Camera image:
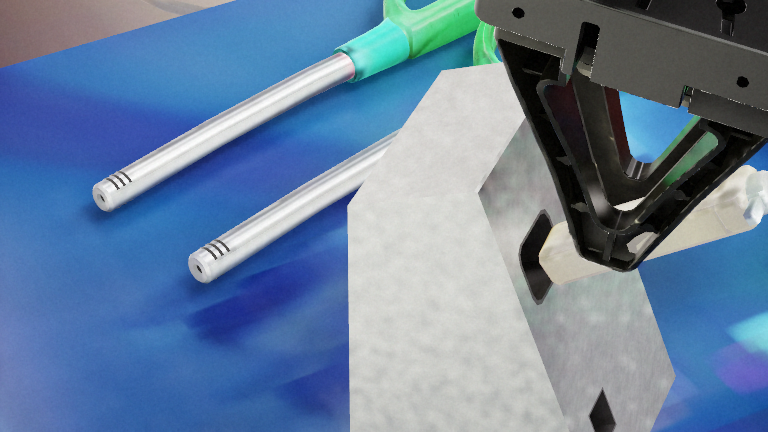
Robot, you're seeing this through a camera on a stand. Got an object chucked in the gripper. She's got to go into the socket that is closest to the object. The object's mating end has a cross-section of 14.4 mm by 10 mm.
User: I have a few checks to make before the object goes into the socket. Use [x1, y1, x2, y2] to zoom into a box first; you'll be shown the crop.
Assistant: [450, 152, 730, 432]
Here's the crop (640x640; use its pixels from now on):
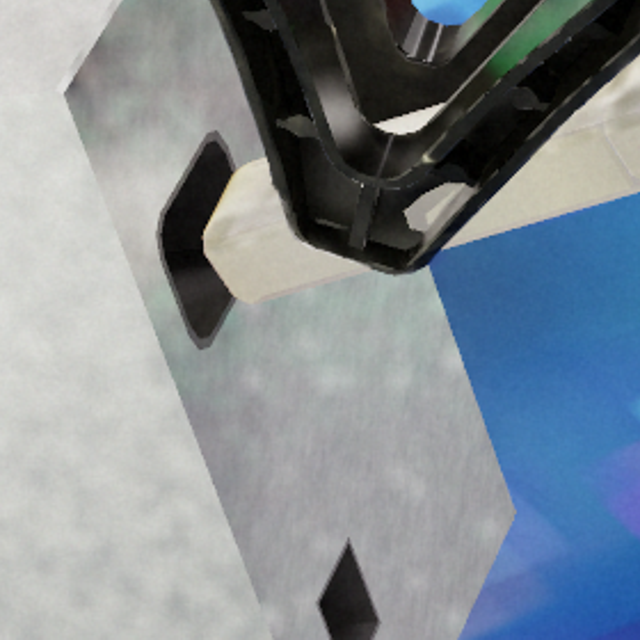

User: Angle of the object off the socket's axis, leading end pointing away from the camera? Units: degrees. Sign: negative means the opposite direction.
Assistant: 6.9

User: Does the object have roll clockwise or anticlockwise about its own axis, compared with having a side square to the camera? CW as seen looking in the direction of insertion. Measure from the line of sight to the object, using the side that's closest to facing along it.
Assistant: anticlockwise

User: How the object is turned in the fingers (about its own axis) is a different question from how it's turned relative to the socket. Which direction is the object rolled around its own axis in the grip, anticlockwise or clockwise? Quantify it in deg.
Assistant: clockwise, 0.8°

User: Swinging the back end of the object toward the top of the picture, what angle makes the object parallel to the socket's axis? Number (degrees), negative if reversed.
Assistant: -9.7

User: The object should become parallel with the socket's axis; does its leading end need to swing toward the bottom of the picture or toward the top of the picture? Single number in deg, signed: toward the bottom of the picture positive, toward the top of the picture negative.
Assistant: -9.7
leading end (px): (233, 238)
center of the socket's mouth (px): (208, 239)
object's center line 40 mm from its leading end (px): (565, 138)
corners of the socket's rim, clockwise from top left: (216, 127), (260, 246), (200, 353), (154, 232)
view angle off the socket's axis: 64.1°
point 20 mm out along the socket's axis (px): (386, 223)
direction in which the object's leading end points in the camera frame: [-0.77, 0.26, 0.58]
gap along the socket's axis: 2.8 mm
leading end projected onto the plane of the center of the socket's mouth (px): (209, 240)
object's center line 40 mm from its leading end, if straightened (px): (597, 204)
